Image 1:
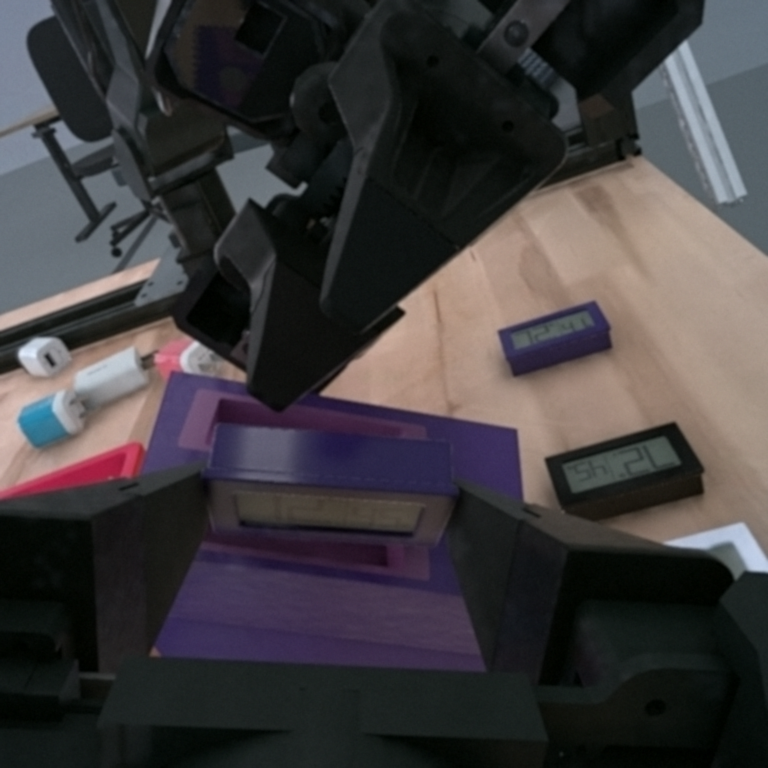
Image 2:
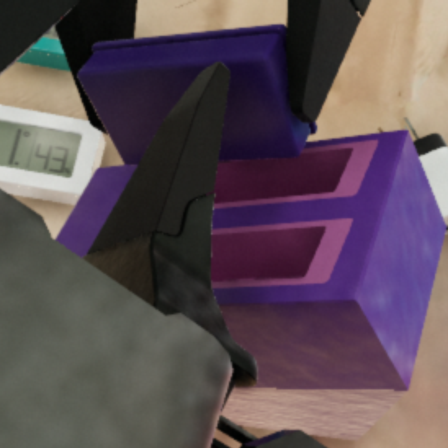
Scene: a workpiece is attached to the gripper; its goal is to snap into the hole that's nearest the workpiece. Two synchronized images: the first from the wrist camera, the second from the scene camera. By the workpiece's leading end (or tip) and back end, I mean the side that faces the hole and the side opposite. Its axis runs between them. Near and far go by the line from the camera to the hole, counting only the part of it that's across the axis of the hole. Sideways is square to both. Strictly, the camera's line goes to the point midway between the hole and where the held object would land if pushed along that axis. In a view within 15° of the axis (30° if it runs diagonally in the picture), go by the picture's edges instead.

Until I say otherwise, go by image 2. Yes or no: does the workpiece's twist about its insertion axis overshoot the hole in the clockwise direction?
No

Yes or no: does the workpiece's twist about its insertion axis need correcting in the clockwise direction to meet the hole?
Yes

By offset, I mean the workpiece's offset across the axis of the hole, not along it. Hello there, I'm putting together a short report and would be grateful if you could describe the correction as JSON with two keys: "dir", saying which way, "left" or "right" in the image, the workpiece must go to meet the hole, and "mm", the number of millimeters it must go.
{"dir": "right", "mm": 4.1}

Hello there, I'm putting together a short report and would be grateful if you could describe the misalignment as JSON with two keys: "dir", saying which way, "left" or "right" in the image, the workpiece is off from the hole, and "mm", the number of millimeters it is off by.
{"dir": "left", "mm": 4.1}

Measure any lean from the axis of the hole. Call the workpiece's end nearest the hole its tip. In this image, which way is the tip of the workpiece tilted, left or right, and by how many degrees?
Left, 8 degrees

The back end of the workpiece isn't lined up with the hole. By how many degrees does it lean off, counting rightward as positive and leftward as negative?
+8°

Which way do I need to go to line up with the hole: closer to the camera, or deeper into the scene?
Closer to the camera.
